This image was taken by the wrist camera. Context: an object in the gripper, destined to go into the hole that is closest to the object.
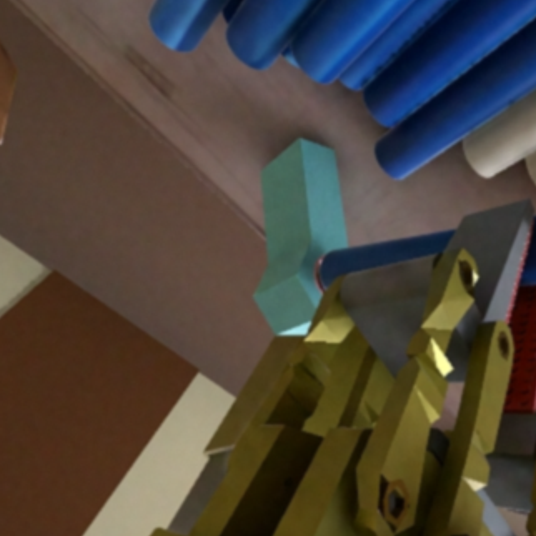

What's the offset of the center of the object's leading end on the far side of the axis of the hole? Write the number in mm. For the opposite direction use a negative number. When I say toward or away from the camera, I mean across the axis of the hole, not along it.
-7.2

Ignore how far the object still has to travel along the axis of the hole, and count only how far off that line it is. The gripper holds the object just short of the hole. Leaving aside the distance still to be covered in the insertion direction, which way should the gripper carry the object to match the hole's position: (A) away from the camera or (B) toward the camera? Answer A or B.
A

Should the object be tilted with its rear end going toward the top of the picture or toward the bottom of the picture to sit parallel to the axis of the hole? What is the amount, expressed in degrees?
up, 12 degrees

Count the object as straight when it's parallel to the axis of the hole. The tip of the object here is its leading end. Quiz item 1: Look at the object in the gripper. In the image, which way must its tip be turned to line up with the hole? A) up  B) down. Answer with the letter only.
B
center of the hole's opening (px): (335, 278)
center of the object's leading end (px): (336, 273)
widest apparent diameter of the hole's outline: 47 px
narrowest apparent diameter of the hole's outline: 34 px
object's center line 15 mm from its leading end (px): (358, 271)
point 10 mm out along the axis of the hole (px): (347, 272)
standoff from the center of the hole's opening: 9.8 mm
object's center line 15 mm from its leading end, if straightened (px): (356, 264)
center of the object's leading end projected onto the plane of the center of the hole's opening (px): (323, 279)
